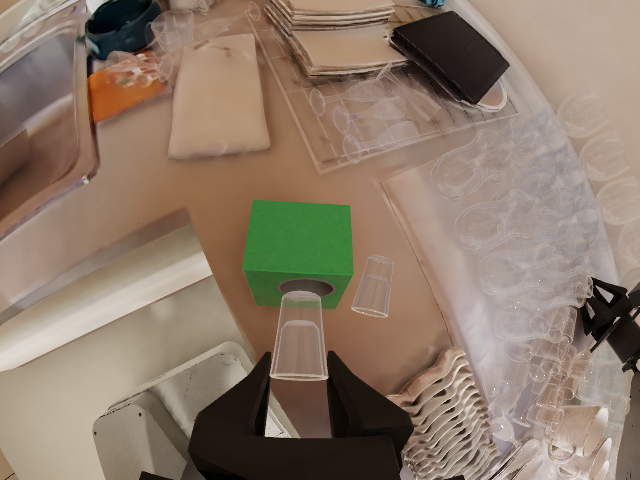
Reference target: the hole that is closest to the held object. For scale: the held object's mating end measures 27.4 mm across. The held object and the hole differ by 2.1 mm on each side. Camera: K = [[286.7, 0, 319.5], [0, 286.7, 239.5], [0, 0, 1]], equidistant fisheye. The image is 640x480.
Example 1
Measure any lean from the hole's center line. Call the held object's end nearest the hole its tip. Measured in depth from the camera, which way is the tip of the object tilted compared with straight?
Away from the camera

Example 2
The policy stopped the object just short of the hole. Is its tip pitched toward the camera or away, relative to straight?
Its tip is pitched away from the camera.

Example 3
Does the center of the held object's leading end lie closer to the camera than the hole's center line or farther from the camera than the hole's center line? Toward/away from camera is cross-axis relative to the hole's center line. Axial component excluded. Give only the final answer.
farther

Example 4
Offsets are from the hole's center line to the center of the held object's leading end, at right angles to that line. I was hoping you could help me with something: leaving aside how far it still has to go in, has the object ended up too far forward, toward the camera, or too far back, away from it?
back

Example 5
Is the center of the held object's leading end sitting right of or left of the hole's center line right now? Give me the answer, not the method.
left

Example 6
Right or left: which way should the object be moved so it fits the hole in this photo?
right
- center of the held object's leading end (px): (301, 297)
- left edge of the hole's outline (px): (280, 288)
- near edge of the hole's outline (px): (307, 279)
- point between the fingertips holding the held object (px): (299, 359)
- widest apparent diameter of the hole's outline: 53 px
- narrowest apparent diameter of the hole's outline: 18 px
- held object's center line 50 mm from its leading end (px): (299, 376)
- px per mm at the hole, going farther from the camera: 0.6
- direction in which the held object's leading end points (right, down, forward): [0.01, -0.84, 0.54]
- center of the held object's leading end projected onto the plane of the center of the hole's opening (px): (301, 295)
